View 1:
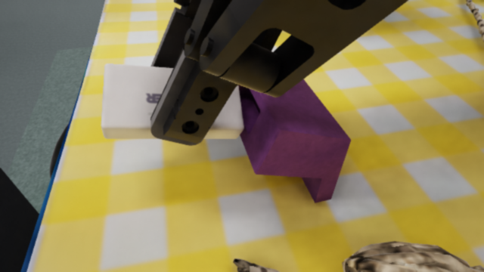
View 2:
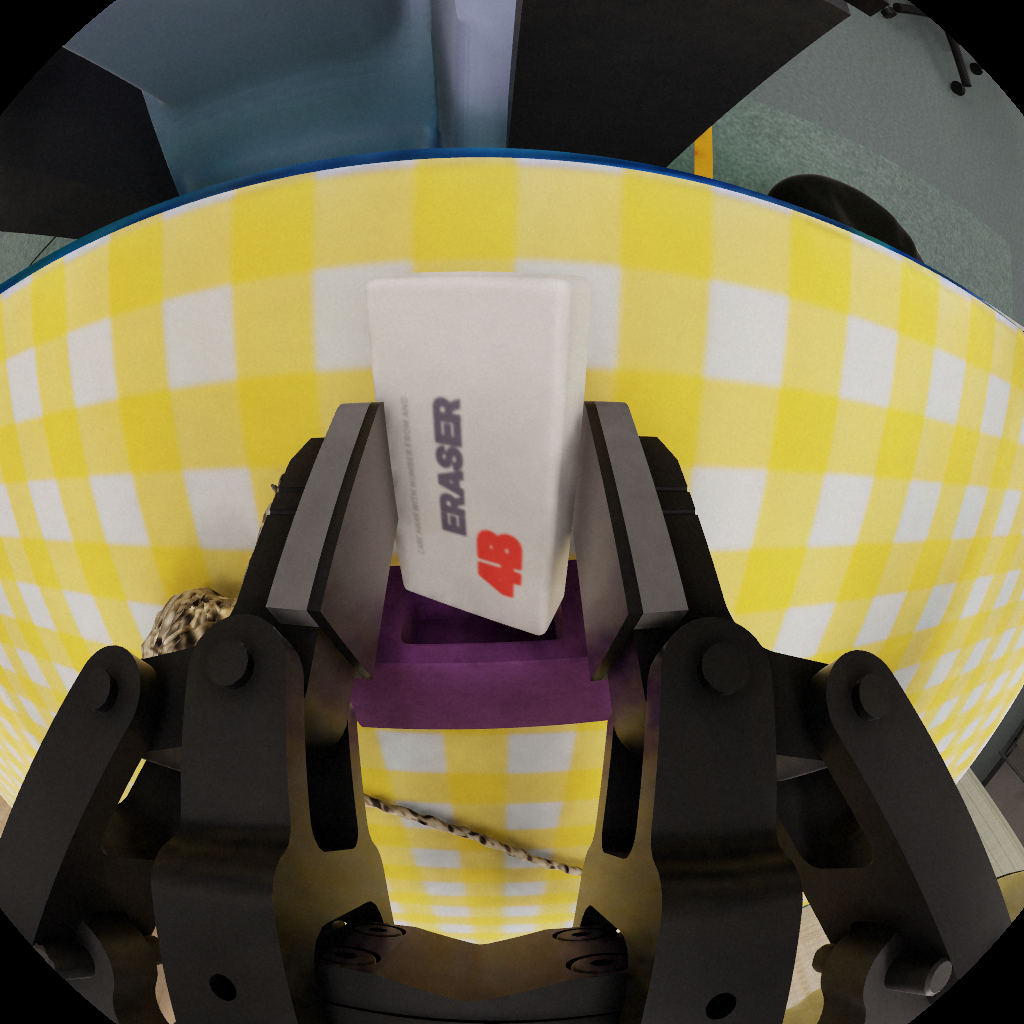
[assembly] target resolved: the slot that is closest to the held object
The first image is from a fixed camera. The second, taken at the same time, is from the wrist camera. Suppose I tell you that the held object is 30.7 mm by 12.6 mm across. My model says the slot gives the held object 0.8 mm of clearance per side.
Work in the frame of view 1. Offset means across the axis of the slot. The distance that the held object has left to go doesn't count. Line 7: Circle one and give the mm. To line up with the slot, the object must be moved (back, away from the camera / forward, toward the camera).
Forward, toward the camera, 1.5 mm
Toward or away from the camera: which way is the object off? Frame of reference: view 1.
Away from the camera
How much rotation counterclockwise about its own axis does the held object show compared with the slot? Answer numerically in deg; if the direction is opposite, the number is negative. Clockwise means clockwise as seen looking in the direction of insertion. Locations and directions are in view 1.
-27
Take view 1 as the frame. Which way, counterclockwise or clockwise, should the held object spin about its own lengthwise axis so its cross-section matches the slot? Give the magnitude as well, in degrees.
Counterclockwise, 27°
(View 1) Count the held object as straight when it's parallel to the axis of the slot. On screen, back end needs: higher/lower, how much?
Higher, 7°
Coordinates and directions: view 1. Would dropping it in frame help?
No
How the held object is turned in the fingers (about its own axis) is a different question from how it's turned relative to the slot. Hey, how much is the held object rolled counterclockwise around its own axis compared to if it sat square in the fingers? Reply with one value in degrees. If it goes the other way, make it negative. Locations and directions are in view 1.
-25
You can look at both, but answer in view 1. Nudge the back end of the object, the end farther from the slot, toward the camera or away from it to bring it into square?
Toward the camera
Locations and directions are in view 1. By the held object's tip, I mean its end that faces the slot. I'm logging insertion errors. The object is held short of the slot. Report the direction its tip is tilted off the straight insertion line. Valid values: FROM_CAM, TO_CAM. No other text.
TO_CAM
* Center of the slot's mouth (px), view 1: (245, 103)
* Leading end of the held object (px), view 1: (237, 105)
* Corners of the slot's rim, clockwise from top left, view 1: (241, 73), (260, 111), (248, 135), (232, 96)
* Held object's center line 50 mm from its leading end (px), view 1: (127, 101)
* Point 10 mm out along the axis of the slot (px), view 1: (226, 99)
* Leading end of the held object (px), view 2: (482, 594)
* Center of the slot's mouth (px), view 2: (482, 613)
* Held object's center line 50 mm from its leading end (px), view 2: (475, 336)
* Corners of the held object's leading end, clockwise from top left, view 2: (433, 556), (565, 596), (543, 640), (401, 591)
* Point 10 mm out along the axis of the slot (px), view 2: (479, 582)
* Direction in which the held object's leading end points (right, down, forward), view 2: [-0.01, 0.83, 0.55]
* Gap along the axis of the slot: 3.0 mm
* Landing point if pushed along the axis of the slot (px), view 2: (483, 603)
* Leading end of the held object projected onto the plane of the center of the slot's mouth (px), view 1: (243, 106)
